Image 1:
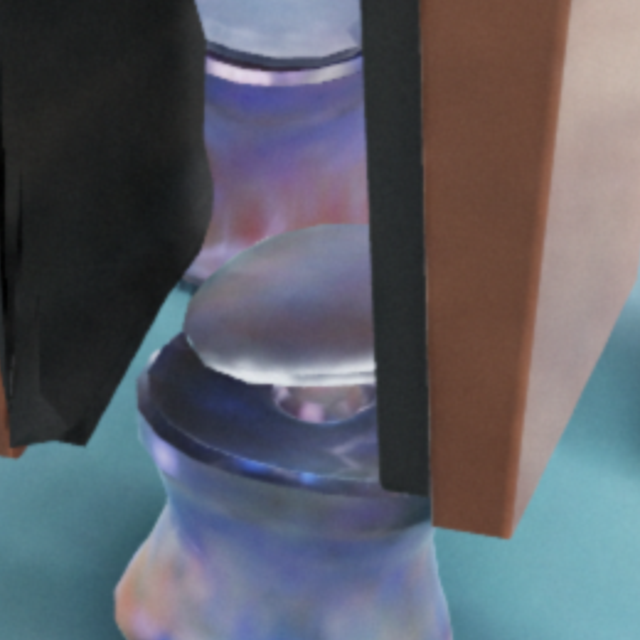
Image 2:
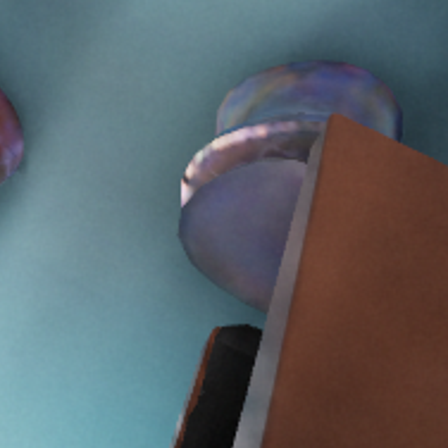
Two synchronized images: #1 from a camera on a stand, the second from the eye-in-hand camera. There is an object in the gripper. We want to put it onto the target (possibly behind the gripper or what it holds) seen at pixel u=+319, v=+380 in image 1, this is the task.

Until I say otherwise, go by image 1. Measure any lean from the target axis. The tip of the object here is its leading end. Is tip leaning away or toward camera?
toward
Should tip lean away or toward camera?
away
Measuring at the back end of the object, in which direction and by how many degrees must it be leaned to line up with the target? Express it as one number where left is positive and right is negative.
-7.9°
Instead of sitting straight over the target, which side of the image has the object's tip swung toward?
Right
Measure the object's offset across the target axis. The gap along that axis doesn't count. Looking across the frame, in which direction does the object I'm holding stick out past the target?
To the right.
